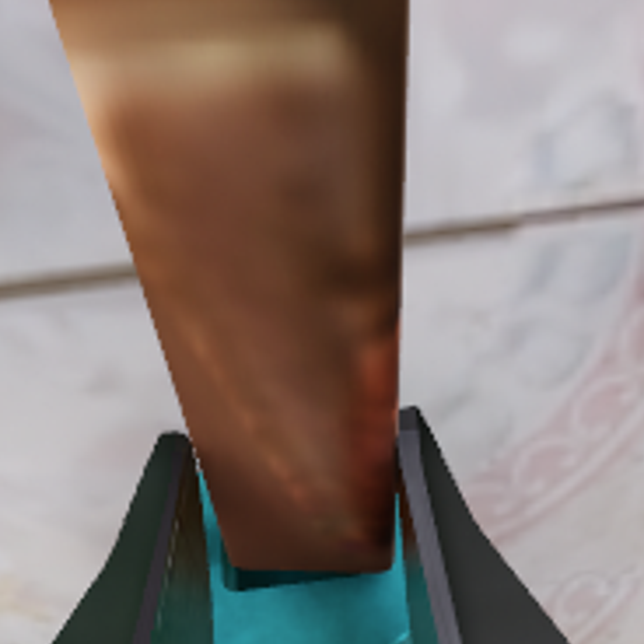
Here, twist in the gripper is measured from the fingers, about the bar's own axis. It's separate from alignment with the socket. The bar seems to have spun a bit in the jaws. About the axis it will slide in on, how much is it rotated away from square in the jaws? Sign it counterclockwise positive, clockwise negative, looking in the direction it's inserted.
-7.5°

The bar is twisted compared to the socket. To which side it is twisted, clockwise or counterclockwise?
Clockwise

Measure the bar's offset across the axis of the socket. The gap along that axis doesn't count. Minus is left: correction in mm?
-2.8 mm

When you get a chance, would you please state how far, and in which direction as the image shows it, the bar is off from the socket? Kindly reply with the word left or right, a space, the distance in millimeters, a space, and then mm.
right 2.8 mm

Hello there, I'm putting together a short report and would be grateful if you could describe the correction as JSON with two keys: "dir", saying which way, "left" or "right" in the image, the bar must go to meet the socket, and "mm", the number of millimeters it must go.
{"dir": "left", "mm": 2.8}
